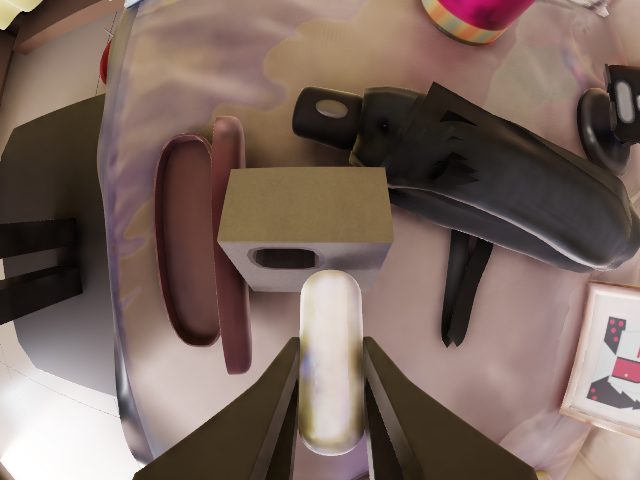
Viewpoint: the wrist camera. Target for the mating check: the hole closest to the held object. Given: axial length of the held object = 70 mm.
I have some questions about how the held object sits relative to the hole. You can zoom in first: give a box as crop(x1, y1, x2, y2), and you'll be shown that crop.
crop(180, 160, 500, 480)
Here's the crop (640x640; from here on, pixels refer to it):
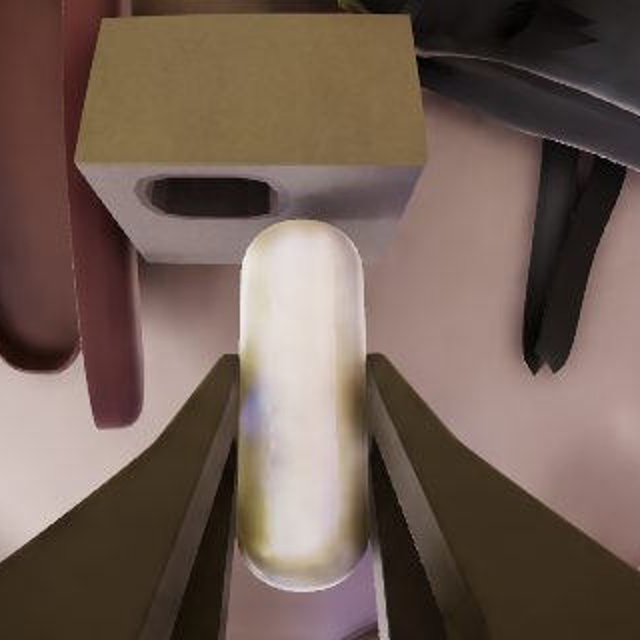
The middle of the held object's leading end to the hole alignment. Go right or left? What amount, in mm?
17.6 mm left
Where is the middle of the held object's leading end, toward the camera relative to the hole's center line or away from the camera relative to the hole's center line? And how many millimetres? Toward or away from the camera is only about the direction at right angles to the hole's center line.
5.4 mm away
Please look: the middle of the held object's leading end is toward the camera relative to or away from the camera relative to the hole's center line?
Away
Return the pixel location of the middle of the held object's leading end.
(301, 224)
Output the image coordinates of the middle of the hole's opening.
(212, 198)
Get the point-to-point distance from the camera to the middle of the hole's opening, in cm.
11.6 cm
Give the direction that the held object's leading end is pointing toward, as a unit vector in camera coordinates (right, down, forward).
[0.00, -0.88, 0.47]
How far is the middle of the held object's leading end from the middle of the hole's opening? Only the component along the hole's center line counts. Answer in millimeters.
2.9 mm
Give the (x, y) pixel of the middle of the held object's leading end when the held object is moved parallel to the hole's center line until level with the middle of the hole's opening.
(301, 211)
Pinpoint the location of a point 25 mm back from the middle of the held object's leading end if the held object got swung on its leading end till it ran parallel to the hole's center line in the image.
(301, 349)
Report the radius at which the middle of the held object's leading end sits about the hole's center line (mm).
18.4
